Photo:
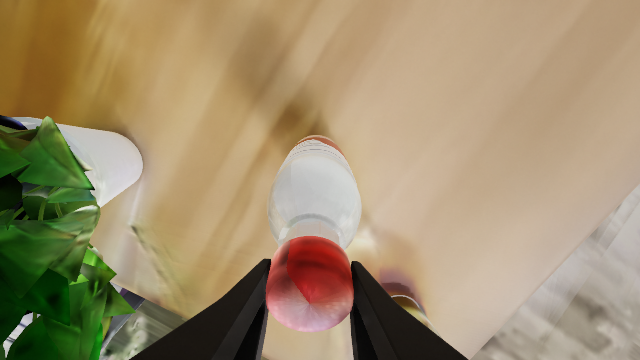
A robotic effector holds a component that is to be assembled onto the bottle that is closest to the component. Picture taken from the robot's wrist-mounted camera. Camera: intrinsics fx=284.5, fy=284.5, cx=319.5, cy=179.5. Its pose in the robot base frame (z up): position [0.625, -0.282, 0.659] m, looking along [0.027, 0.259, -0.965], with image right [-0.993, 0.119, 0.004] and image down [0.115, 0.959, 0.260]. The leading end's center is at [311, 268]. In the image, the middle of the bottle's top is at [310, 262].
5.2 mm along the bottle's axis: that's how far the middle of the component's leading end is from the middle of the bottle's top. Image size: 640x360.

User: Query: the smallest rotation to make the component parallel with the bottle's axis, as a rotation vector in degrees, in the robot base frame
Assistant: [10, -1, 0]

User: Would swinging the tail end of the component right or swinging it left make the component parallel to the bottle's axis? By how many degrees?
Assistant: left, 0.7 degrees

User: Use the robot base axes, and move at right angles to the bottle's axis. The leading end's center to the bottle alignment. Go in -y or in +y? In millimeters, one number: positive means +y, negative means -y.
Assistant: 0.2

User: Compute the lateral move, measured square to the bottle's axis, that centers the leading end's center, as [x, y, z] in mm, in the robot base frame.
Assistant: [0.2, 0.2, 0.0]

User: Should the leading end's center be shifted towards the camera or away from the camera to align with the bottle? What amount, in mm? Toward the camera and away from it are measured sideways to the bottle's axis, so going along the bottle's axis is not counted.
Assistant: away, 0.2 mm

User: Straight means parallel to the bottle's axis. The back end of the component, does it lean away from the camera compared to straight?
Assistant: Yes

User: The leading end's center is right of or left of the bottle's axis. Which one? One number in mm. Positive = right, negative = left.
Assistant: 0.2
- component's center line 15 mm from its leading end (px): [310, 298]
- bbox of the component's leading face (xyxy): [271, 235, 350, 298]
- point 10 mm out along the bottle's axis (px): [310, 276]
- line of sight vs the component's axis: 42.4 degrees
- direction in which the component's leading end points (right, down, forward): [-0.01, -0.42, 0.91]
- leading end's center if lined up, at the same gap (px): [310, 269]
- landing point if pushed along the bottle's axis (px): [311, 261]
